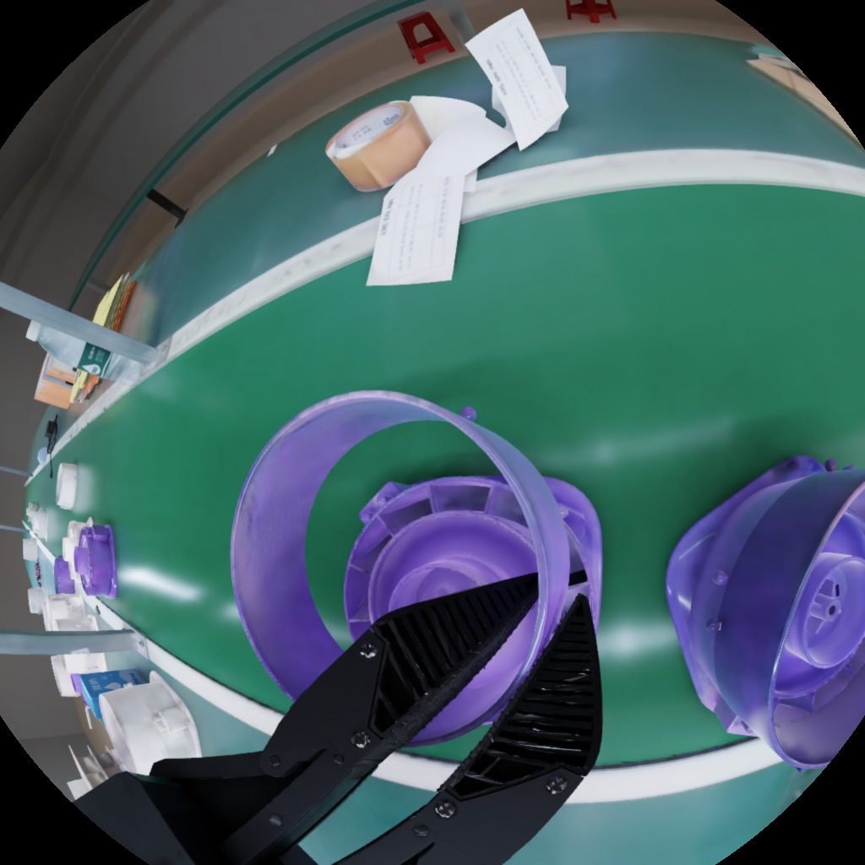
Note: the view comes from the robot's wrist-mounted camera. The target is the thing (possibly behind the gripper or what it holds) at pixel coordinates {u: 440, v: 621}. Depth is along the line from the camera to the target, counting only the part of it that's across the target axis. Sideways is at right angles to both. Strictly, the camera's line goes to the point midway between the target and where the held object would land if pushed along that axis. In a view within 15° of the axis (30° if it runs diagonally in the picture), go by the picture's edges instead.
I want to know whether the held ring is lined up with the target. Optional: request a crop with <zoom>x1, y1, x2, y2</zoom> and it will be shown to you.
<zoom>170, 330, 670, 830</zoom>
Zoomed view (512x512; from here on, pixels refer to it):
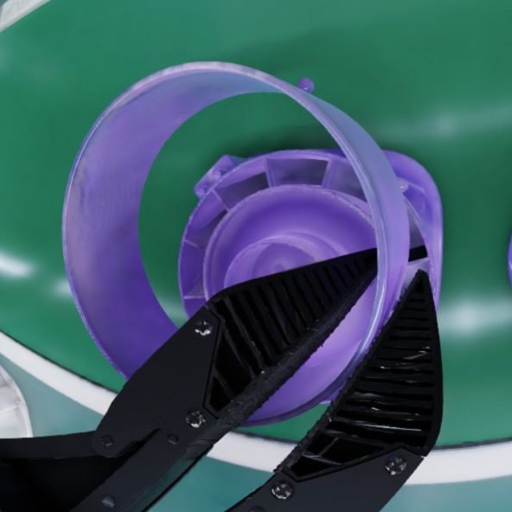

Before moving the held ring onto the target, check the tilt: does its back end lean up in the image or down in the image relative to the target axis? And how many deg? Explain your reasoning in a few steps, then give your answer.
Leading end at [250, 237]
30 mm back along its center line: [212, 247]
If it were straight, that would be at [211, 246]
The difference has a component of 1.3 px down in the image
At about 2.91 px/mm, that's 1.3 / 2.91 = 0.4 mm
Its back end leans asin(0.4 / 30) = 1° that way, so its leading end points up in the image
So: down, 1 degree

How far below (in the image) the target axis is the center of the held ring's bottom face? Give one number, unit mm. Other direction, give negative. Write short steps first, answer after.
Leading end at [250, 237], target at [277, 297]
Gap along the axis ≈ 1.0 mm
Pushed straight on, it lands at [251, 237]
Its miss has a component of 65.7 px up in the image
Scale that way ≈ 2.4 px/mm
Offset = 65.7 / 2.4 = 27.4 mm
So: -27.4

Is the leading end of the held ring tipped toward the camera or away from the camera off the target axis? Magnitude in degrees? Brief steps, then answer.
If it were straight, the held ring would be seen about 27° from end-on
It's seen about 26° from end-on
Its back end leans 27 - 26 = 1° toward the camera, so its leading end points away from the camera
So: away, 1 degree
